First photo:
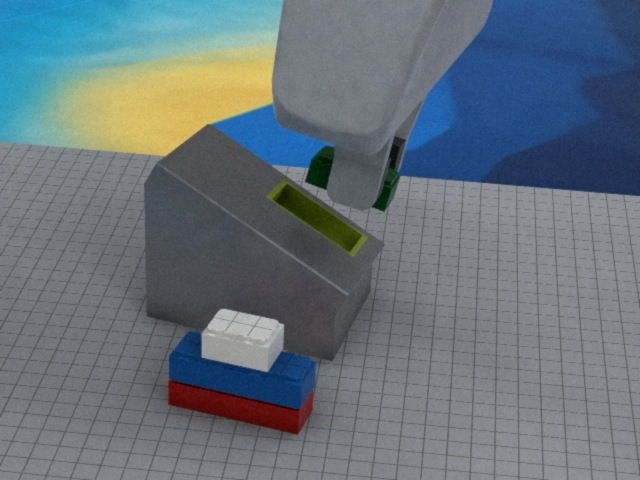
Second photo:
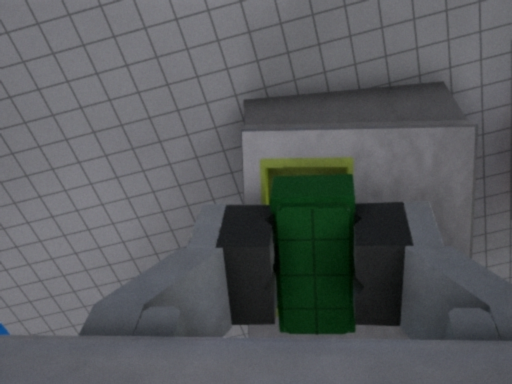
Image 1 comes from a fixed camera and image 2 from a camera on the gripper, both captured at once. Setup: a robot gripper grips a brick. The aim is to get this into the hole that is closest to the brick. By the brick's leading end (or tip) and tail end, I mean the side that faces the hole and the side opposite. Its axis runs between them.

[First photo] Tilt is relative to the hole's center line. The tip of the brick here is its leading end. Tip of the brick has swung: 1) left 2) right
2

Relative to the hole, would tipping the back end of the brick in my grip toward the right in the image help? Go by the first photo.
Yes

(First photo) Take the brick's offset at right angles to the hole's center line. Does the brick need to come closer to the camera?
No.

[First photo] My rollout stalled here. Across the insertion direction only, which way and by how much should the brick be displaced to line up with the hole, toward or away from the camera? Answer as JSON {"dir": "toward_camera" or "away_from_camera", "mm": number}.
{"dir": "away_from_camera", "mm": 2.2}

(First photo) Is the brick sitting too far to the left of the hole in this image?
No

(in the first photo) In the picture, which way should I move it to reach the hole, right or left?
left
